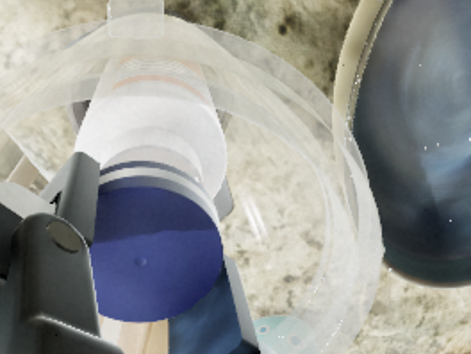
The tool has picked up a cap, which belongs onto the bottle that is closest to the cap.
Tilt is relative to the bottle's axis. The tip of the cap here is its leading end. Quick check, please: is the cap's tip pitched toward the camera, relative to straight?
No
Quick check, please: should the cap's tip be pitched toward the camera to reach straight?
Yes
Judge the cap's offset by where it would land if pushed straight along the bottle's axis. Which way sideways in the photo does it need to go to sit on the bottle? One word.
right
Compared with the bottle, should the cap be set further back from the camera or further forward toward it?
Further forward
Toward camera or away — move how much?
1.5 mm toward the camera.
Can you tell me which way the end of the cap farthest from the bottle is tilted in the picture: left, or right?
Right
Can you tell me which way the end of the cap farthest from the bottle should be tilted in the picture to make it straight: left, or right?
Left
